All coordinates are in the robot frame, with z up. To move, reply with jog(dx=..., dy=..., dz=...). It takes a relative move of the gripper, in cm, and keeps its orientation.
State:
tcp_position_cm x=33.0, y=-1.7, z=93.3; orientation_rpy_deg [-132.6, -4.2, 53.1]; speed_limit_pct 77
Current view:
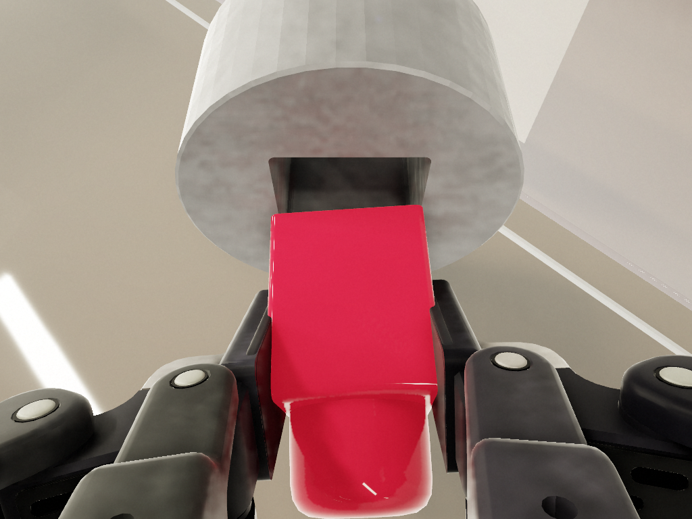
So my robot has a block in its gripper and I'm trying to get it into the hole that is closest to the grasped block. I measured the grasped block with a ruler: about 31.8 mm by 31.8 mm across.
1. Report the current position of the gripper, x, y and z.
x=33.0, y=-1.7, z=93.3
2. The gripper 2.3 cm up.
jog(dx=0.0, dy=0.0, dz=2.3)
